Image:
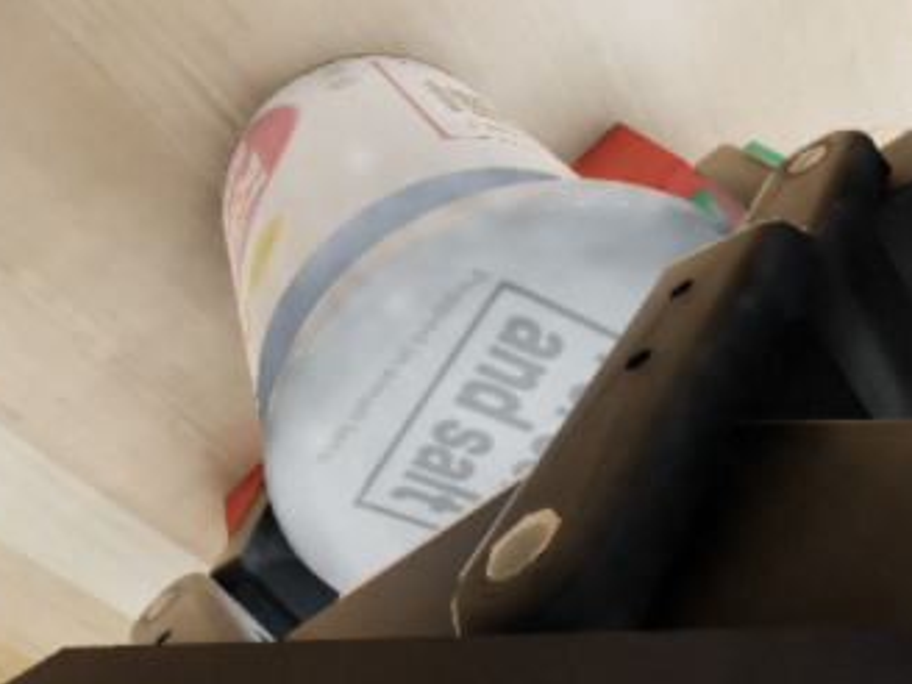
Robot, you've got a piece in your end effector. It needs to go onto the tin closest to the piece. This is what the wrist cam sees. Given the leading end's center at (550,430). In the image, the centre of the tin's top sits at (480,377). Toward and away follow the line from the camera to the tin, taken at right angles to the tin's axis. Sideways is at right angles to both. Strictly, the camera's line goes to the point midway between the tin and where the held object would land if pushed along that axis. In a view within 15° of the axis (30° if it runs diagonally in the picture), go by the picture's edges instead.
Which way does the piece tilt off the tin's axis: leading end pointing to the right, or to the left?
right
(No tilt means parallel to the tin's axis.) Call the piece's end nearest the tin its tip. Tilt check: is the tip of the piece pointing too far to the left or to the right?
right
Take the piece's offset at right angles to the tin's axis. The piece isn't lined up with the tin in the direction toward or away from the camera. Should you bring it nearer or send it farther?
Farther
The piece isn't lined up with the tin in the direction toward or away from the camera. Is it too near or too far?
Too near
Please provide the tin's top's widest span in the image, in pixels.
433
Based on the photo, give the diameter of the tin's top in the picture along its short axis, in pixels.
356
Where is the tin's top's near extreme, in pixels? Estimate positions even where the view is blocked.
(365,204)
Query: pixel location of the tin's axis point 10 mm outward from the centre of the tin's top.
(498,406)
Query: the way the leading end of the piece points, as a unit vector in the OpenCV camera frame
[-0.18, -0.55, 0.81]
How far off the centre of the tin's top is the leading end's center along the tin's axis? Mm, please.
27.1 mm
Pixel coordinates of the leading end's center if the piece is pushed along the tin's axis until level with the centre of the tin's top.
(493,345)
